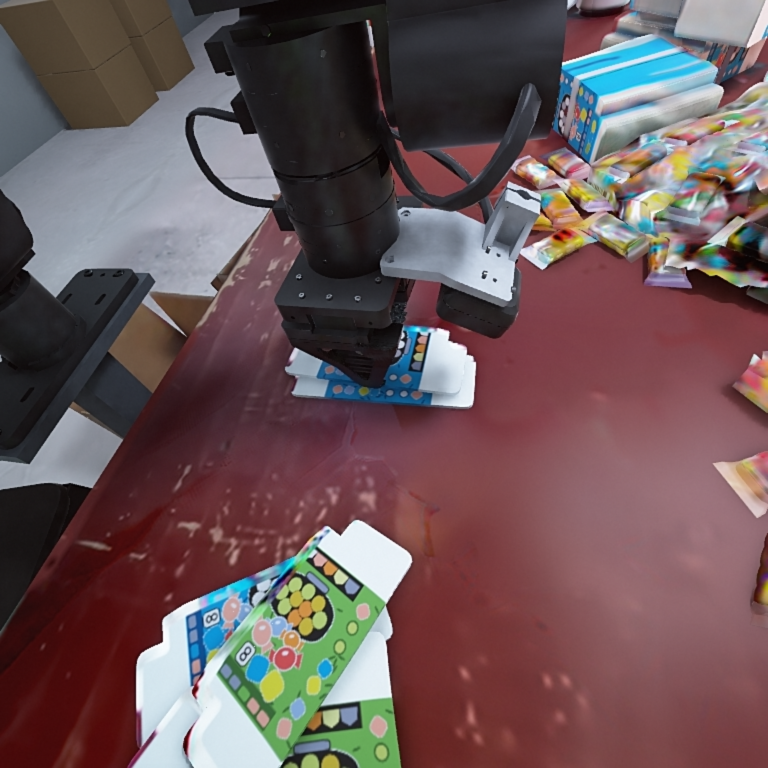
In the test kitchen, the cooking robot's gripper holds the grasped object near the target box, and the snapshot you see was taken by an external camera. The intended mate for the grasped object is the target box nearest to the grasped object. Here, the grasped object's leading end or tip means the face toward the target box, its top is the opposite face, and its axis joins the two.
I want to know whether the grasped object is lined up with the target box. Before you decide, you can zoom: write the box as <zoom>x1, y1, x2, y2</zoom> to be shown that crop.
<zoom>250, 200, 550, 500</zoom>
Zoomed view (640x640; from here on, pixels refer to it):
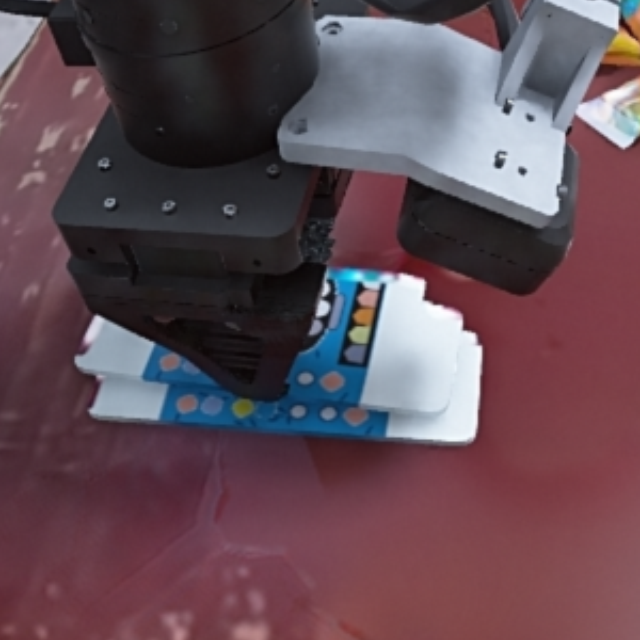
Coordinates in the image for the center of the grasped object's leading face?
(270, 328)
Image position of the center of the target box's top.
(285, 357)
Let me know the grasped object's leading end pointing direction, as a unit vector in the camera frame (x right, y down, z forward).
[0.15, 0.58, 0.80]
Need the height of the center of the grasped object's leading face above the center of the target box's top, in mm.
1.0
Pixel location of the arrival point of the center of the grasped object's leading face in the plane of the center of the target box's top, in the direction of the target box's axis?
(271, 330)
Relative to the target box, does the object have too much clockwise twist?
Yes.
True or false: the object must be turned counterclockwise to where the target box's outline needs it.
True
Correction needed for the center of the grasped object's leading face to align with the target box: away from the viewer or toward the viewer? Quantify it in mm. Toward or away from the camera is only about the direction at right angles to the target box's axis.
14.1 mm toward
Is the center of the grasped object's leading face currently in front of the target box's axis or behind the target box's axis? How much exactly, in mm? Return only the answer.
14.1 mm behind
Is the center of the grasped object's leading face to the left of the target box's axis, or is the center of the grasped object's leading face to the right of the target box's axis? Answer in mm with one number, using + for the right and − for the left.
-2.3
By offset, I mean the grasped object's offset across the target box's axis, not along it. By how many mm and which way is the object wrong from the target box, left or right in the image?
2.3 mm left
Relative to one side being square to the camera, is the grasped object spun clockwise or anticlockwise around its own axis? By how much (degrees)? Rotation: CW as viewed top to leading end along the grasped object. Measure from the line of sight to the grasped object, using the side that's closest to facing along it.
26° clockwise
